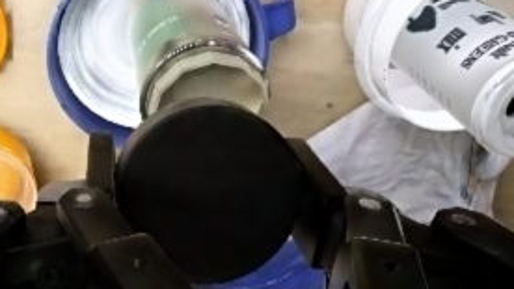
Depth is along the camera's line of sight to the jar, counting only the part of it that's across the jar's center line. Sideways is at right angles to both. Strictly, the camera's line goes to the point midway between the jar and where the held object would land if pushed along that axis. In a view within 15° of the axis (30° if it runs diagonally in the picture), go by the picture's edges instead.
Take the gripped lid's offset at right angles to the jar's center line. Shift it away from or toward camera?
Away
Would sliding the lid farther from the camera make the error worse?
No
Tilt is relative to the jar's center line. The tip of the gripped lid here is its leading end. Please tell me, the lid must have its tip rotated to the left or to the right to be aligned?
To the right.
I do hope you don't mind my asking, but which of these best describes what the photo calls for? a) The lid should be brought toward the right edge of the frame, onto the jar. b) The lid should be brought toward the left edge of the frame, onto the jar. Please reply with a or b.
a
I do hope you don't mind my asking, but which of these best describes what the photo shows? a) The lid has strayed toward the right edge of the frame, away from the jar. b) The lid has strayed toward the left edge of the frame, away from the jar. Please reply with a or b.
b
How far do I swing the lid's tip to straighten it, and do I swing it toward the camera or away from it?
19°, toward the camera
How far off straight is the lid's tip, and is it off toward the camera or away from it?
19°, away from the camera
